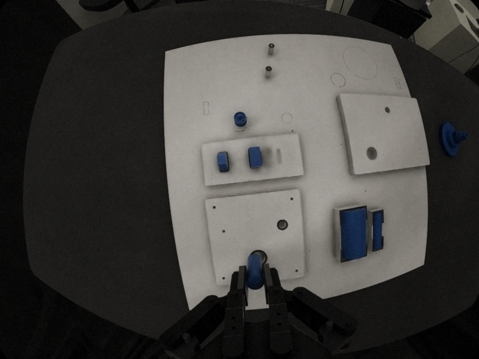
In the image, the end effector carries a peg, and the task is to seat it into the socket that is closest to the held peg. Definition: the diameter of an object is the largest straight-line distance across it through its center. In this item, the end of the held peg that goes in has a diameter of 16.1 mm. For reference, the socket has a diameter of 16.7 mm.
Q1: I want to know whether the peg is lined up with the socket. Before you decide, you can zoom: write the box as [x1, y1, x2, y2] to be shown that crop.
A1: [200, 210, 300, 310]
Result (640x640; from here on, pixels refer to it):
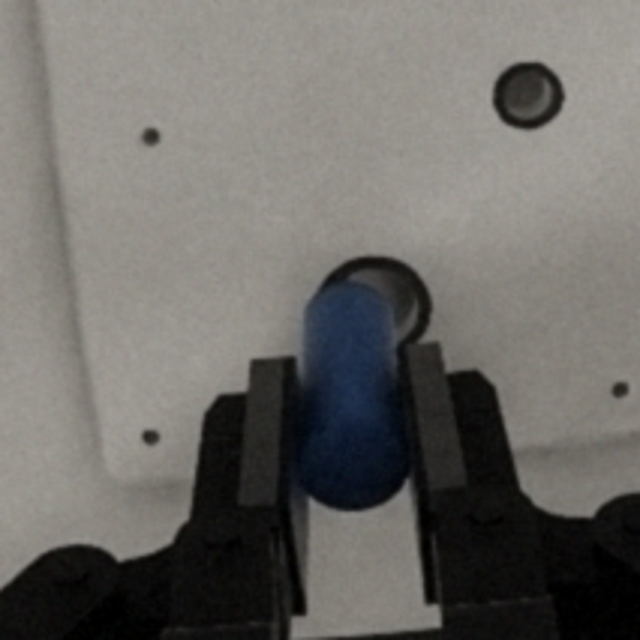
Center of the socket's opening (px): (373, 310)
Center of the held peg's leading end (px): (347, 321)
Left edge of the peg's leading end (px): (302, 323)
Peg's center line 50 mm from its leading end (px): (355, 466)
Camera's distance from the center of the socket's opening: 24.6 cm
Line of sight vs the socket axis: 21°
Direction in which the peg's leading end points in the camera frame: [0.05, -0.04, 1.00]
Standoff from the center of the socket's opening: 12.3 mm
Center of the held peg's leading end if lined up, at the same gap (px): (375, 334)
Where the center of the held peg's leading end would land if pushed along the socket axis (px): (347, 297)
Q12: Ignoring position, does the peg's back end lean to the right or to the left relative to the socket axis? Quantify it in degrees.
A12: Right, 1°
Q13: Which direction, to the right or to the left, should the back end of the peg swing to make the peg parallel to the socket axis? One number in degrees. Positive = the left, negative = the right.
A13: 1
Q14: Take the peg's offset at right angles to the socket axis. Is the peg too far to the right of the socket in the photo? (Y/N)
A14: N
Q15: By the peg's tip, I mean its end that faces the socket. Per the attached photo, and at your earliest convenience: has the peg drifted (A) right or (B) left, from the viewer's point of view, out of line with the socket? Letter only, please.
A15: B
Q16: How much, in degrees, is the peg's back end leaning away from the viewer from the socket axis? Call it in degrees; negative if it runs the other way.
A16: 4
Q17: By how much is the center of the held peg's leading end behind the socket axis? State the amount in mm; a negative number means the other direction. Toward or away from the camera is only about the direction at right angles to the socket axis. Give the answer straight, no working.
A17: -2.9
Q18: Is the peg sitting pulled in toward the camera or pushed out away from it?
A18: Pulled in toward the camera, 2.9 mm.
